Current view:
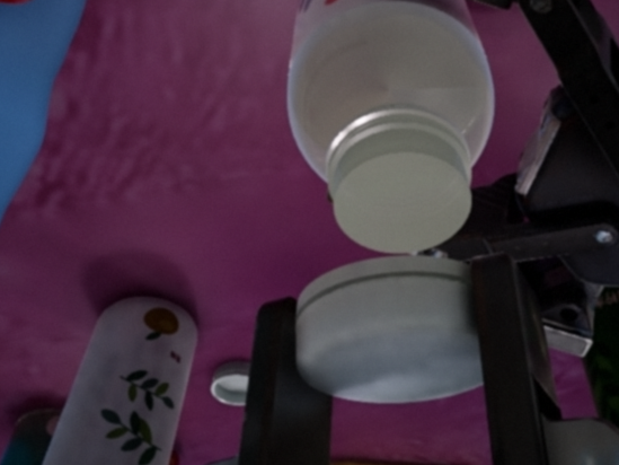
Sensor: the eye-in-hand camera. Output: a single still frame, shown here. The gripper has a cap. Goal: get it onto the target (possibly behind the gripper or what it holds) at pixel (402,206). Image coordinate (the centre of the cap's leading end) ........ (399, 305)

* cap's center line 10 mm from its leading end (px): (402, 358)
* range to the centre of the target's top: 16.7 cm
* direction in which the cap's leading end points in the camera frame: [-0.04, -0.73, 0.69]
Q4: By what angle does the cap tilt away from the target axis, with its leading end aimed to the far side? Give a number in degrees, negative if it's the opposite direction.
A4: -13
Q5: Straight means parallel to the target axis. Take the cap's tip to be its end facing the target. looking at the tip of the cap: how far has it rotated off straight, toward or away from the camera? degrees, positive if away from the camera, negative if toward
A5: -13°
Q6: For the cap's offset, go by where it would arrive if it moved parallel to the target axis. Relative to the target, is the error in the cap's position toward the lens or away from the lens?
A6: Toward the lens
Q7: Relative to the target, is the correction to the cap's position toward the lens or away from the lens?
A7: Away from the lens
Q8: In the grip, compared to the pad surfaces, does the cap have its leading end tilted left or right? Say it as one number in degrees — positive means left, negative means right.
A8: +2
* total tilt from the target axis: 13 deg
